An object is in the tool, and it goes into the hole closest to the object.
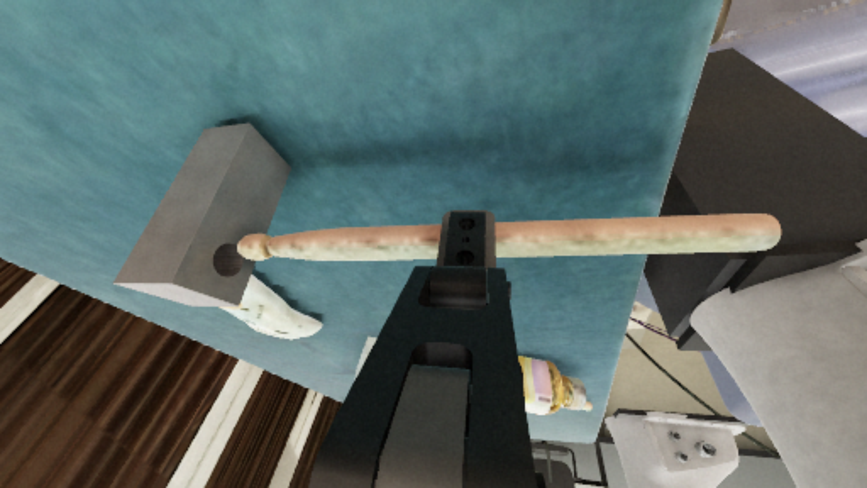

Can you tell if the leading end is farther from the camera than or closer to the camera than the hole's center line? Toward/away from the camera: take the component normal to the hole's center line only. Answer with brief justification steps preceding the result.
Leading end at [239, 247], hole at [228, 260]
Gap along the axis ≈ 2.1 mm
Pushed straight in, it lands at [236, 247]
Its miss has a component of 7.2 px farther from the camera
Scale that way ≈ 1.75 px/mm
Offset = 7.2 / 1.75 = 4.1 mm
=> farther
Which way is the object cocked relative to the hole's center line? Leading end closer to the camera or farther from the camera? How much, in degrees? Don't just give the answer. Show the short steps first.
Leading end at [239, 247]
50 mm back along its center line: [331, 244]
If it were straight, that would be at [327, 245]
The difference has a component of 4.8 px farther from the camera
At about 1.17 px/mm, that's 4.8 / 1.17 = 4.1 mm
Its tail end leans asin(4.1 / 50) = 5° that way, so its leading end points closer to the camera
=> 5° closer
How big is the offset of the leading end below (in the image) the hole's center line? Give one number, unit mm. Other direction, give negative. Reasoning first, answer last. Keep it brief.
Leading end at [239, 247], hole at [228, 260]
Gap along the axis ≈ 2.1 mm
Pushed straight in, it lands at [236, 247]
Its miss has a component of 12.4 px up in the image
Scale that way ≈ 1.97 px/mm
Offset = 12.4 / 1.97 = 6.3 mm
=> -6.3
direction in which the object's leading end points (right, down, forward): [-0.99, 0.03, 0.14]
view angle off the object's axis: 49°
